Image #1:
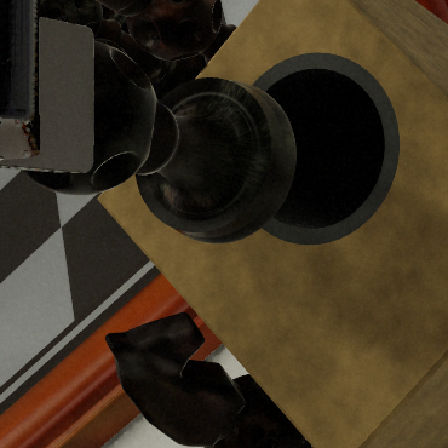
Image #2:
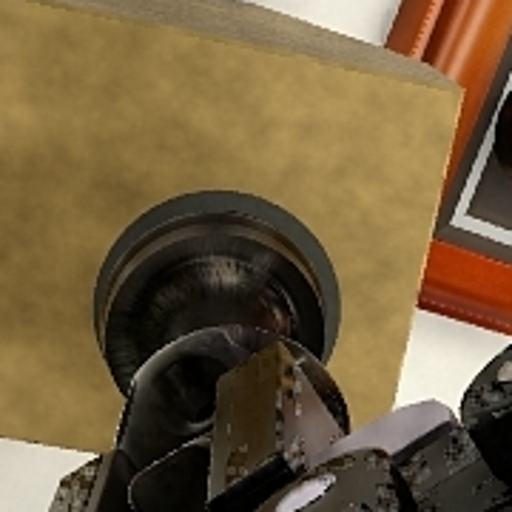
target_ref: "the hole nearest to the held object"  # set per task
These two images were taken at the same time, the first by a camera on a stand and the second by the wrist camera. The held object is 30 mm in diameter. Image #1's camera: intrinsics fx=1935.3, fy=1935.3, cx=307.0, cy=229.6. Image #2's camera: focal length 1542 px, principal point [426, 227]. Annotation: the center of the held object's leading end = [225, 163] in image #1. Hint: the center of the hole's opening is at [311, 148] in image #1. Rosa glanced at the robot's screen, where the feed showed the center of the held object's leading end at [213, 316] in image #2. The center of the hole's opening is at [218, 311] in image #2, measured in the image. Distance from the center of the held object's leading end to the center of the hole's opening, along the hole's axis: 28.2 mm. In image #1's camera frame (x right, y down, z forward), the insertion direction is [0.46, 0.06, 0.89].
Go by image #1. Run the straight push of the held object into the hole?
Not yet. Tilt the held object's tail end 5° down in the image, pivoting on its leading end. Move the held object 5.9 mm up in the image and 2.0 mm toward the camera. Then guide it straight in.
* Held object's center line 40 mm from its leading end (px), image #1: [108, 119]
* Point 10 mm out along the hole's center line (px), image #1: [287, 143]
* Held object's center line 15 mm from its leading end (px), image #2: [217, 355]
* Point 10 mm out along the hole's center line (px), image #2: [217, 327]
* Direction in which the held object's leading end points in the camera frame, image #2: [-0.16, -0.27, 0.95]
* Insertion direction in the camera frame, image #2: [-0.12, -0.19, 0.97]
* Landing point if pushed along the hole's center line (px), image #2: [216, 271]
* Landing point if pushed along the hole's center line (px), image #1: [297, 176]
